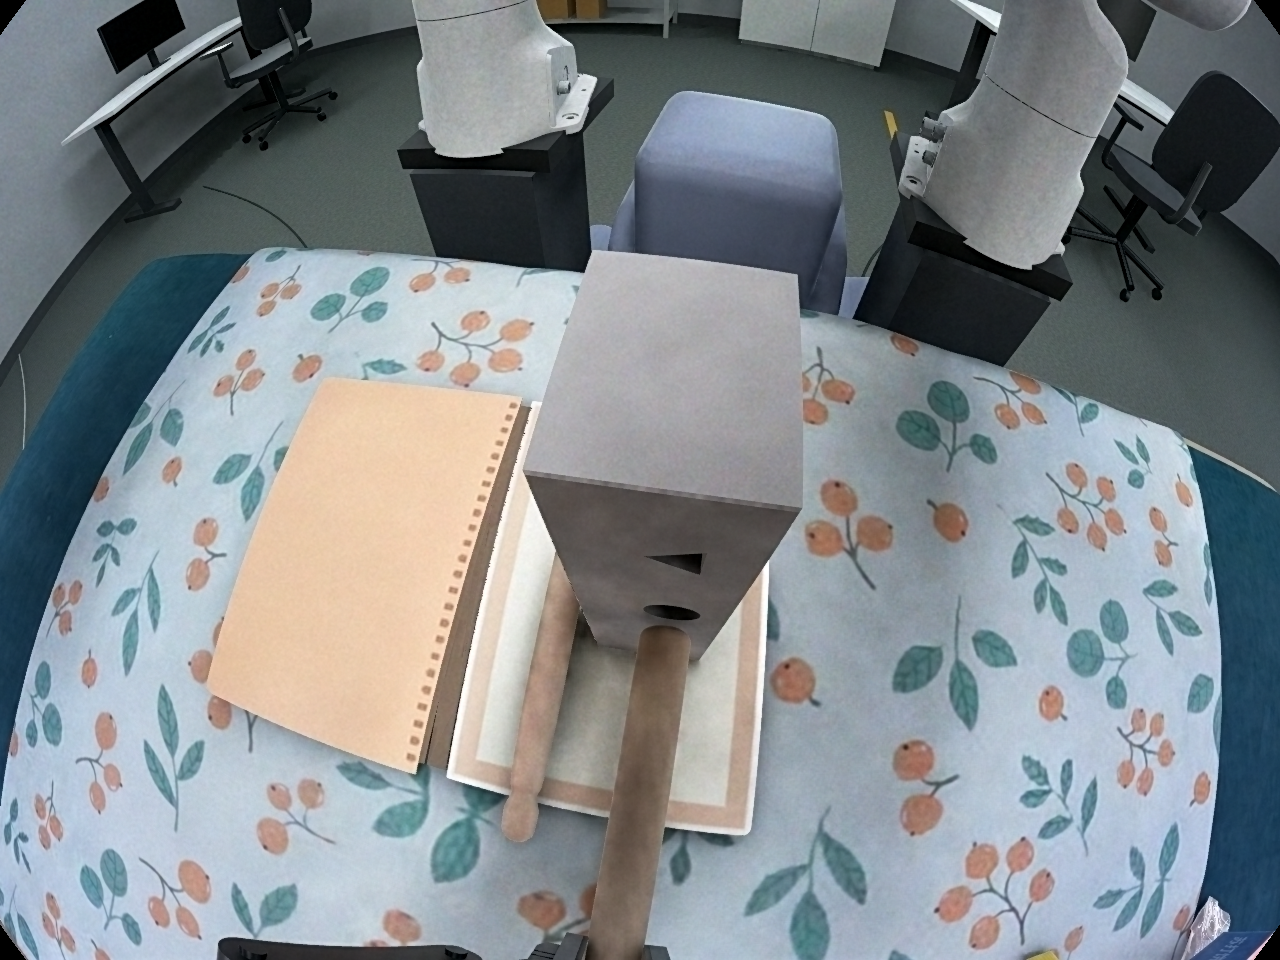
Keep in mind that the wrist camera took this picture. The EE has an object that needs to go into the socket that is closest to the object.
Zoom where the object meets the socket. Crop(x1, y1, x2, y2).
crop(560, 550, 840, 830)
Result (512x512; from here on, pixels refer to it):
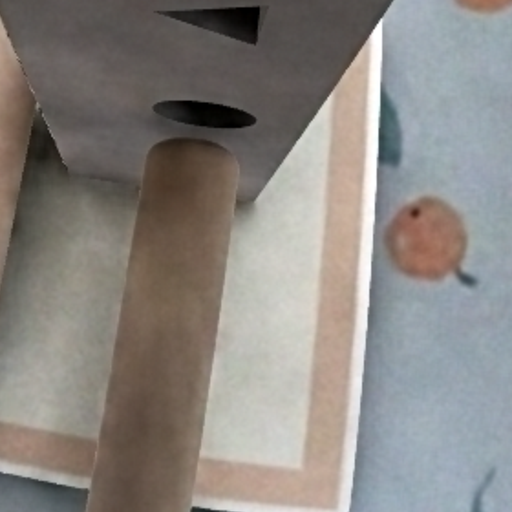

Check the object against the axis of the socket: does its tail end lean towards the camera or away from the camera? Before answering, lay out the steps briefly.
If it were straight, the object would be seen about 78° from end-on
It's seen about 73° from end-on
Its tail end leans 78 - 73 = 5° towards the camera, so its leading end points away from the camera
Answer: towards

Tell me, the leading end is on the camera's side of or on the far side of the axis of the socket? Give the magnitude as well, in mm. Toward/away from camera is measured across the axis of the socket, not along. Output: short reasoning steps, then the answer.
Leading end at [195, 141], socket at [204, 115]
Gap along the axis ≈ 2.6 mm
Pushed straight in, it lands at [197, 127]
Its miss has a component of 13.4 px away from the camera
Scale that way ≈ 1.31 px/mm
Offset = 13.4 / 1.31 = 10.2 mm
Answer: far side, 10.2 mm
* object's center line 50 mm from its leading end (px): [152, 422]
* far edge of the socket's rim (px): [202, 126]
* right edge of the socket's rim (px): [256, 121]
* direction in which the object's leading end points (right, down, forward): [0.15, -0.84, 0.53]
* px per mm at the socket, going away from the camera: 1.4
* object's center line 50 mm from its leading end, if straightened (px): [152, 421]
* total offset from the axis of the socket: 10.3 mm
